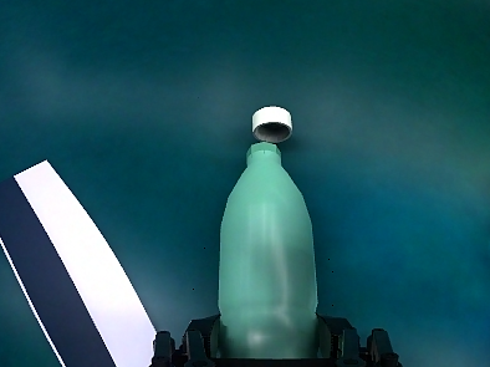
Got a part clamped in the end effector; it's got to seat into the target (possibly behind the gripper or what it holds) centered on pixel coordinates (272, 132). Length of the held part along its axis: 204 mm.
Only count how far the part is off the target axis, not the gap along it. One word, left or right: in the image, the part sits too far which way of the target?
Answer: left
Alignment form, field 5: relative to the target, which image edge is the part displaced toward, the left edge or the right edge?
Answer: Left edge
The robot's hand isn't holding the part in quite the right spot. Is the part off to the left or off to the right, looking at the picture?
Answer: It's off to the left.
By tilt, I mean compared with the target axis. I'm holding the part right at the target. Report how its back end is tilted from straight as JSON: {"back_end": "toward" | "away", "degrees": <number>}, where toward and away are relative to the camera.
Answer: {"back_end": "toward", "degrees": 8.7}
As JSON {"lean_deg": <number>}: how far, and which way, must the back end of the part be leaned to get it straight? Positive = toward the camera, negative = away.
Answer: {"lean_deg": -8.7}
